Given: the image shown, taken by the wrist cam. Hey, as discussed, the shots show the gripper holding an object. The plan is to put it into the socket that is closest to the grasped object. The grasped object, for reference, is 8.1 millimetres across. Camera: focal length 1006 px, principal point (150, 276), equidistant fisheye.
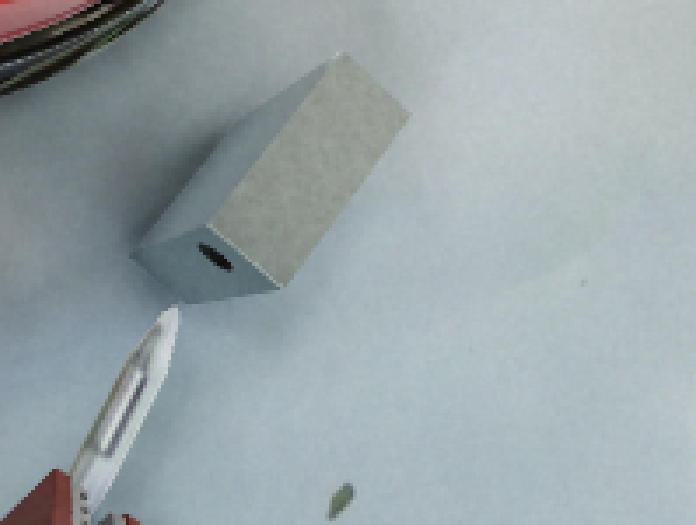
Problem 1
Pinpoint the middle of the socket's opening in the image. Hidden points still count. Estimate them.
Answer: (215, 257)

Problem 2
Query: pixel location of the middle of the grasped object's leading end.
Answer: (176, 307)

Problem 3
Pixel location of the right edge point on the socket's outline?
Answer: (232, 270)

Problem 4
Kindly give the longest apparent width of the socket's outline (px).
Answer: 44 px

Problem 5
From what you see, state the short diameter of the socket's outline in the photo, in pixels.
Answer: 12 px

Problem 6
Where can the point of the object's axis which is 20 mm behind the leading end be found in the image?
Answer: (133, 392)

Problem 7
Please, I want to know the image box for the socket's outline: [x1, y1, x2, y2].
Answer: [197, 243, 232, 271]

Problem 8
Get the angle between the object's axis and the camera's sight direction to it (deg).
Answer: 67°

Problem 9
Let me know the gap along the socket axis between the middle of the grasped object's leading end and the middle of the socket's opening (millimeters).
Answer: 13.2 mm

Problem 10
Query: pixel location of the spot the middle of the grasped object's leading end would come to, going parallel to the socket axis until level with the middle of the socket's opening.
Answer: (215, 257)

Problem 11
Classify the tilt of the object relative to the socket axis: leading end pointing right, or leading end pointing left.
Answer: left

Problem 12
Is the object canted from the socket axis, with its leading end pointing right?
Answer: no

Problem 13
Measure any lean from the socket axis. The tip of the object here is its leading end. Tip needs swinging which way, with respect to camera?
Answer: Toward the camera.

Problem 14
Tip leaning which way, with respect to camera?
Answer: Away from the camera.

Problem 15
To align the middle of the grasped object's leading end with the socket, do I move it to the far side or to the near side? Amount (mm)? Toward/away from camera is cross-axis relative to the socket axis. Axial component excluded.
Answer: Hard to tell from this view: somewhere between 9.0 mm to the near side and 3.0 mm to the far side. I'd look again from closer, or from another side.

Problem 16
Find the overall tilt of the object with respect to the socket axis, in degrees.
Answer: 15°
